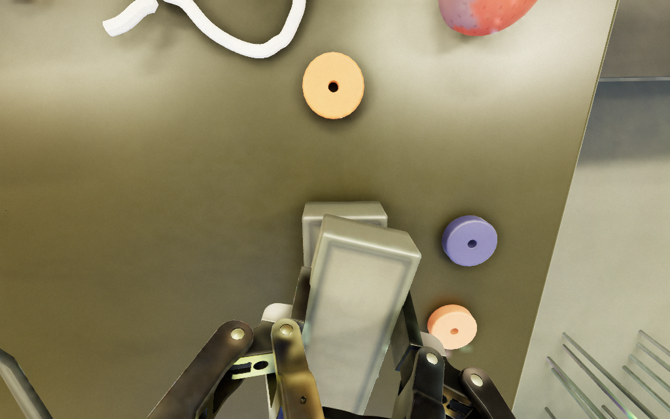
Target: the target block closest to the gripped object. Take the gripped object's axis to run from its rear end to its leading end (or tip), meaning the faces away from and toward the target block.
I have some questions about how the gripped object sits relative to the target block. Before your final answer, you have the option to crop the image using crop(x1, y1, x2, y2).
crop(200, 149, 470, 419)
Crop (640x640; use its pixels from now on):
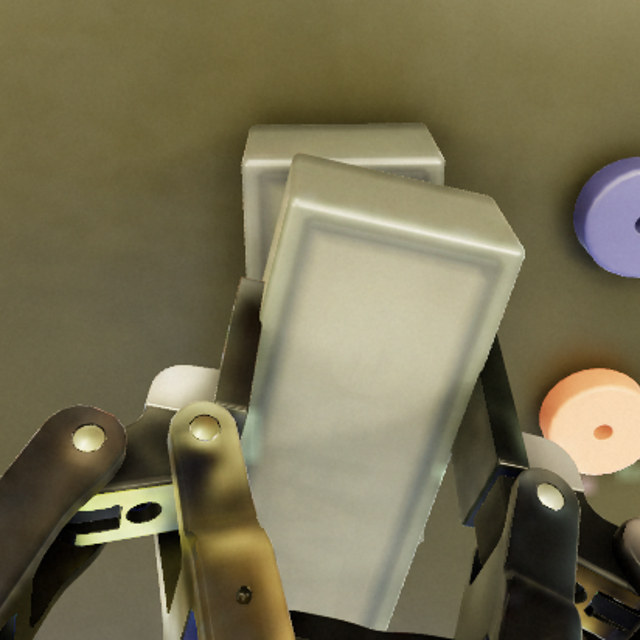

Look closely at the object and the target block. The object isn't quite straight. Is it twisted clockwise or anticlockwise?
clockwise

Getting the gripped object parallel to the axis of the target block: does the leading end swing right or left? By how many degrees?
1.1 deg left

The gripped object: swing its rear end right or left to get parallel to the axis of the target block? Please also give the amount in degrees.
1.1 deg right

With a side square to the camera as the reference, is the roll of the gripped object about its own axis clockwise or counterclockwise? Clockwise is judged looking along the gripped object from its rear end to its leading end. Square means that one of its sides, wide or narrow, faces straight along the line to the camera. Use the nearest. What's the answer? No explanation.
Clockwise

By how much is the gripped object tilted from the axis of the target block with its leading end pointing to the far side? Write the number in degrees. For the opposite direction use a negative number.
1.0

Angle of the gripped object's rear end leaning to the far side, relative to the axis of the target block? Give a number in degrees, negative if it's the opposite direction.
-1.0
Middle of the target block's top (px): [342, 374]
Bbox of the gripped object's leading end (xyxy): [197, 149, 493, 573]
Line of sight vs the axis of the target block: 37.1 deg
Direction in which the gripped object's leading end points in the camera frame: [0.00, -0.31, 0.95]
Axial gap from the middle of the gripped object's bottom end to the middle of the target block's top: 3.4 mm
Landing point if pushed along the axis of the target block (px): [332, 376]
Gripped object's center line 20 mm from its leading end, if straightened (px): [336, 437]
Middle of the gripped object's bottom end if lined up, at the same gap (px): [343, 381]
